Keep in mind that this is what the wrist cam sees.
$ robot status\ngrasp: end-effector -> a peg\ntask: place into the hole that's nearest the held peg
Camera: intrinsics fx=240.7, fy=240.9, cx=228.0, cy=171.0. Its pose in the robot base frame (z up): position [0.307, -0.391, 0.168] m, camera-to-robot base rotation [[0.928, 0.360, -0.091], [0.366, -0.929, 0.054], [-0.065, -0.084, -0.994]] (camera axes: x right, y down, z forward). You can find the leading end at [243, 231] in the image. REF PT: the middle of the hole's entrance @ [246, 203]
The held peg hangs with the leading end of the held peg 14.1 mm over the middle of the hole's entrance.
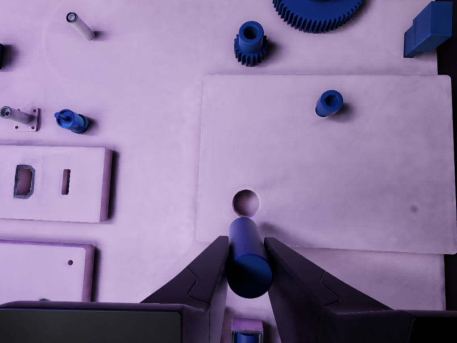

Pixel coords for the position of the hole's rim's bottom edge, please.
[246, 218]
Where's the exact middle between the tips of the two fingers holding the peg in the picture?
[242, 248]
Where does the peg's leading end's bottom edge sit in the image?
[243, 245]
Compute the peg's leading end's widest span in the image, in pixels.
29 px
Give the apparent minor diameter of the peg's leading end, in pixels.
28 px
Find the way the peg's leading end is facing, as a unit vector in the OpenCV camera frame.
[0.01, -0.07, 1.00]
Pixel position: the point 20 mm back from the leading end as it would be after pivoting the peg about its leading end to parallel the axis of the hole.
[243, 238]
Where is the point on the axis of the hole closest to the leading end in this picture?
[246, 204]
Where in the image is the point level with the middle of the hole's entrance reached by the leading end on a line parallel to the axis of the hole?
[243, 227]
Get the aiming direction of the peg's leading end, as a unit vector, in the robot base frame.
[-0.10, 0.12, -0.99]
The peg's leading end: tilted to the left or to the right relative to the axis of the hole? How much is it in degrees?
Left, 3°
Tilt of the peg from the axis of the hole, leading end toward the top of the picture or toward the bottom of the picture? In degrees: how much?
Up, 9°
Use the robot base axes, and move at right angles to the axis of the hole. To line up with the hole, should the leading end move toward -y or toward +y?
+y
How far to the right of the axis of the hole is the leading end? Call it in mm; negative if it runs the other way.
-1.9
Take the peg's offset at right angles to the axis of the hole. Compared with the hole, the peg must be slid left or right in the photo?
Right
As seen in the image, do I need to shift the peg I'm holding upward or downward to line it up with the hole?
upward
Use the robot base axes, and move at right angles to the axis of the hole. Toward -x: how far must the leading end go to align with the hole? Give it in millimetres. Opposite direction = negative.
3.4
